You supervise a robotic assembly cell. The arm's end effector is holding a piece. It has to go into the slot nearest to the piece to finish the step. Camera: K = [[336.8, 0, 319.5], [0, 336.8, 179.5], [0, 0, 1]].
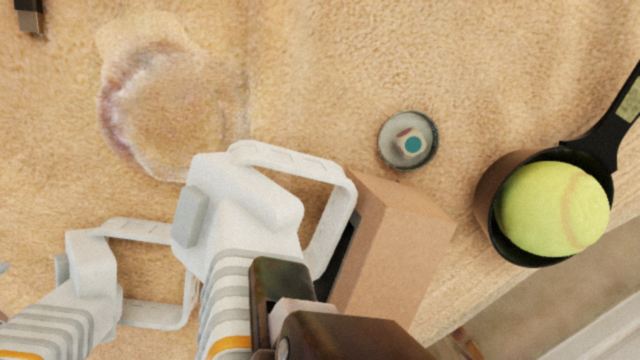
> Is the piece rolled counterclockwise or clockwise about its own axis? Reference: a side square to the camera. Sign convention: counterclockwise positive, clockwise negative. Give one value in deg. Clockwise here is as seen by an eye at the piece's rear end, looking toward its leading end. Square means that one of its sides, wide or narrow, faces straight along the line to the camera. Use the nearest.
-30
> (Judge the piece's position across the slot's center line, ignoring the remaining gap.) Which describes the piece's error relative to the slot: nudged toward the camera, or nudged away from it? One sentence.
It's nudged toward the camera.
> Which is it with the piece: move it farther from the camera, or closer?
Move it farther from the camera, 8.4 mm.
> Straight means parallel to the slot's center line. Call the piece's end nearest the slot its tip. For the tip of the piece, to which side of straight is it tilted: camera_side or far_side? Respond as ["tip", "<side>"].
["tip", "far_side"]
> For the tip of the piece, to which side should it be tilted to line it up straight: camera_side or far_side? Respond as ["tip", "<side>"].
["tip", "camera_side"]
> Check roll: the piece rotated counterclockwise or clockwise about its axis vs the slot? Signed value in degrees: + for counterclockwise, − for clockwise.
-7
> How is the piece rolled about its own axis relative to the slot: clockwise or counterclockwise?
clockwise
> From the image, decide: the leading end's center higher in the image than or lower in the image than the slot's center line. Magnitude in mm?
29.0 mm higher
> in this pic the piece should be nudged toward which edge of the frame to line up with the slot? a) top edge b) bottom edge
b
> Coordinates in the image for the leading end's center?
(333, 226)
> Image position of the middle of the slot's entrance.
(326, 271)
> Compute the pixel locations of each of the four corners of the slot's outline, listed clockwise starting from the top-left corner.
(340, 208), (354, 228), (312, 337), (304, 307)
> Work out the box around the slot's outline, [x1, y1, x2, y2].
[304, 208, 354, 337]
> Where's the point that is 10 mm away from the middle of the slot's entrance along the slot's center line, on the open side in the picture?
(312, 269)
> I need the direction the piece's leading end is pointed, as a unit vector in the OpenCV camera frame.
[0.90, 0.22, 0.38]
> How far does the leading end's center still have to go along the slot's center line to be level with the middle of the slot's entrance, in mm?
4.2 mm
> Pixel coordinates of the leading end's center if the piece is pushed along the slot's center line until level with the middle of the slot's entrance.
(339, 227)
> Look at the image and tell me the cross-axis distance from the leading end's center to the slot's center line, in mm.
30.1
